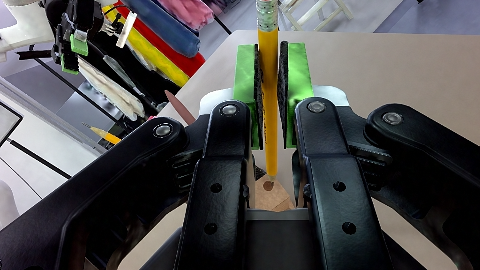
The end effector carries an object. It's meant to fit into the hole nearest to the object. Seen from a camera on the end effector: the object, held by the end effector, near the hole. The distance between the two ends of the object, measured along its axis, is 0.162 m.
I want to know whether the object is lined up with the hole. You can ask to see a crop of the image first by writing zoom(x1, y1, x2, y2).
zoom(210, 120, 310, 220)
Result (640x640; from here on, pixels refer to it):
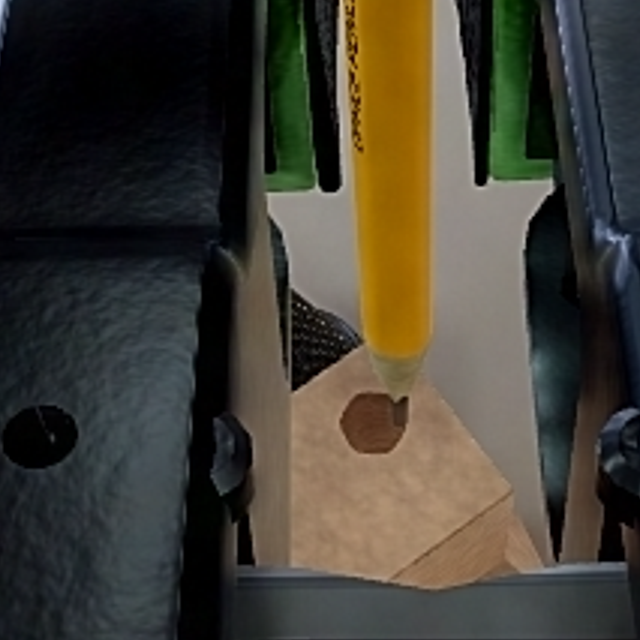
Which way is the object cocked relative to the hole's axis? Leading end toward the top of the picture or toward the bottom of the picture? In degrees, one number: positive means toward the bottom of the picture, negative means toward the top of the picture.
9
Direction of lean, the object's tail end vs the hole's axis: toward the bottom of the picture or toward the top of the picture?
Up
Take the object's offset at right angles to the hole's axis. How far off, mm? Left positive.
-3.3 mm
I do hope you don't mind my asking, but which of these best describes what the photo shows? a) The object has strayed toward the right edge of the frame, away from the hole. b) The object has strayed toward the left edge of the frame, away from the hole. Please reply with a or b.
a
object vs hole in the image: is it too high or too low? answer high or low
low
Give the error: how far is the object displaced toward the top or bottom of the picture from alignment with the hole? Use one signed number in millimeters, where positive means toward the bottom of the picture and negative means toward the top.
+1.7 mm
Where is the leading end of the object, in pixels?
(399, 424)
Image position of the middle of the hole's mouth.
(373, 422)
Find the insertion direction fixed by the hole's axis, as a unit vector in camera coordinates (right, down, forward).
[0.12, 0.41, 0.90]
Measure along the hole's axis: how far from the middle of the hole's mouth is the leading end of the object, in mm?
Can't tell exactly from nearly end-on: about 0 to 19 mm. A look from the side would help.
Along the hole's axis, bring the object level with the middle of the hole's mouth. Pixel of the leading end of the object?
(400, 435)
